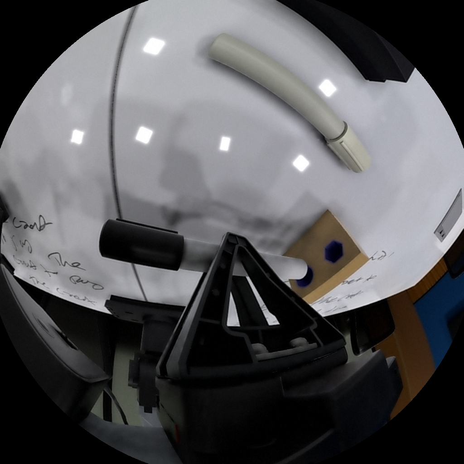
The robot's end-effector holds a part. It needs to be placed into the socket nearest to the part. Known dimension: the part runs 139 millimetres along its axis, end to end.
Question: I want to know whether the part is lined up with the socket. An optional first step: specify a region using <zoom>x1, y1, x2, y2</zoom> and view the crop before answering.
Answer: <zoom>250, 210, 350, 310</zoom>
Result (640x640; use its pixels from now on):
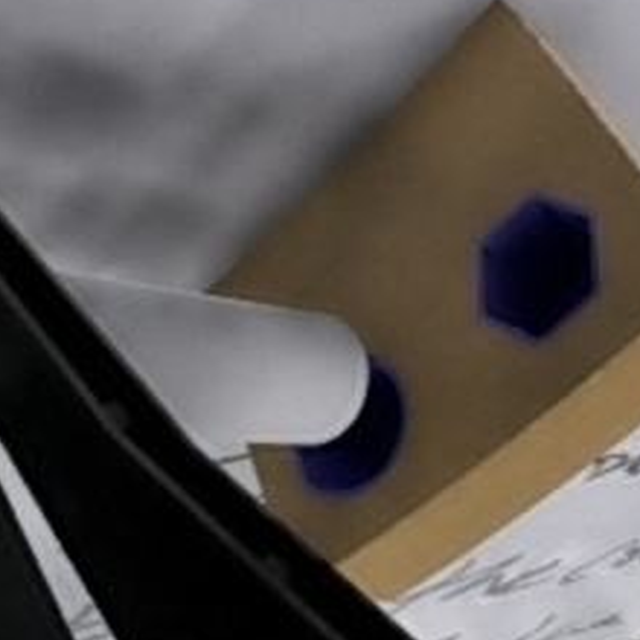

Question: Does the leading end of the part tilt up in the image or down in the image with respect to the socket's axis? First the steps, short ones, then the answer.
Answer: Leading end at (322, 379)
30 mm back along its center line: (157, 363)
If it were straight, that would be at (159, 329)
The difference has a component of 33.0 px down in the image
At about 8.87 px/mm, that's 33.0 / 8.87 = 3.7 mm
Its rear end leans asin(3.7 / 30) = 7° that way, so its leading end points up in the image
Answer: up

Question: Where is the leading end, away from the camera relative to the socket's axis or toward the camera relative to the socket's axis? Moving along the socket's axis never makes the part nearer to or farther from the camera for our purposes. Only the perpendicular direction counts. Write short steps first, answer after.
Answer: Leading end at (322, 379), socket at (346, 427)
Gap along the axis ≈ 12.6 mm
Pushed straight in, it lands at (376, 396)
Its miss has a component of 20.2 px toward the camera
Scale that way ≈ 5.5 px/mm
Offset = 20.2 / 5.5 = 3.7 mm
Answer: toward

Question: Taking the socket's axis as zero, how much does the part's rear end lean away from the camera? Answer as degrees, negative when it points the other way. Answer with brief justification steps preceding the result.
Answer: Leading end at (322, 379)
30 mm back along its center line: (157, 363)
If it were straight, that would be at (159, 329)
The difference has a component of 6.8 px toward the camera
At about 5.76 px/mm, that's 6.8 / 5.76 = 1.2 mm
Its rear end leans asin(1.2 / 30) = 2° that way, so its leading end points away from the camera
Answer: -2

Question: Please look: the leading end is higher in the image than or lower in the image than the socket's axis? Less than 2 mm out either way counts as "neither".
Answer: higher

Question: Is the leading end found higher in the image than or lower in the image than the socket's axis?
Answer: higher
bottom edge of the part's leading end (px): (307, 442)
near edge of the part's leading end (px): (372, 392)
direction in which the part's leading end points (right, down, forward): [0.87, 0.20, 0.45]
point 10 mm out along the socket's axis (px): (302, 415)
